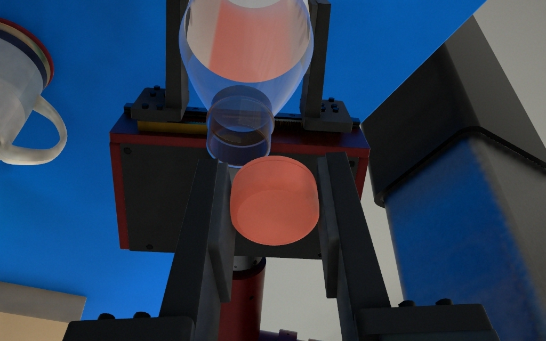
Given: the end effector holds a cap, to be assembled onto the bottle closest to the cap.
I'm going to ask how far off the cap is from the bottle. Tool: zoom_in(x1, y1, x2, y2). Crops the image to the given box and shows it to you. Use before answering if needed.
zoom_in(200, 60, 400, 260)
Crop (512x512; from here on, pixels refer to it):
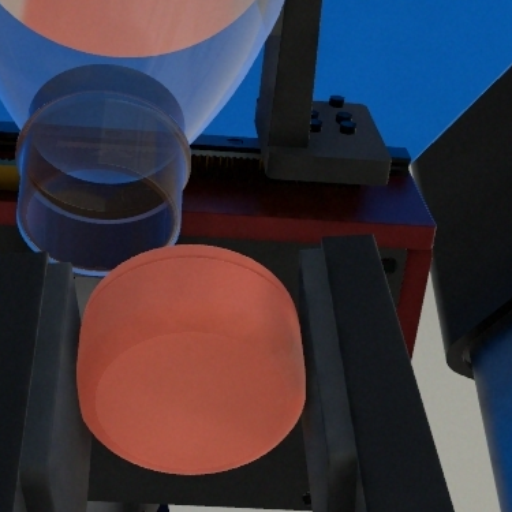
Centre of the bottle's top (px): (99, 222)
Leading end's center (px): (190, 327)
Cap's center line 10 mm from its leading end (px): (190, 377)
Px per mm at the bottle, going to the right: 6.5
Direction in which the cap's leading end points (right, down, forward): [0.00, -0.63, 0.78]
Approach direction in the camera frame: [0.00, -0.76, 0.65]
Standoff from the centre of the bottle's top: 0.0244 m
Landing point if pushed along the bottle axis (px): (190, 201)
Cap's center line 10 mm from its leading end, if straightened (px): (190, 386)
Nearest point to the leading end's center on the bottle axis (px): (90, 347)
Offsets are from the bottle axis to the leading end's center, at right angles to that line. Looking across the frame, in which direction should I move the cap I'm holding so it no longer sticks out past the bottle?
To the left.
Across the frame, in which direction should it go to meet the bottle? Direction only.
left
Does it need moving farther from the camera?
Yes.
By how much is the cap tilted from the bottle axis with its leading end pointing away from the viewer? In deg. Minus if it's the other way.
+10.5
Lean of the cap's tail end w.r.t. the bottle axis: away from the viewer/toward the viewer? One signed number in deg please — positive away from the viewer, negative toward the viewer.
-10.5
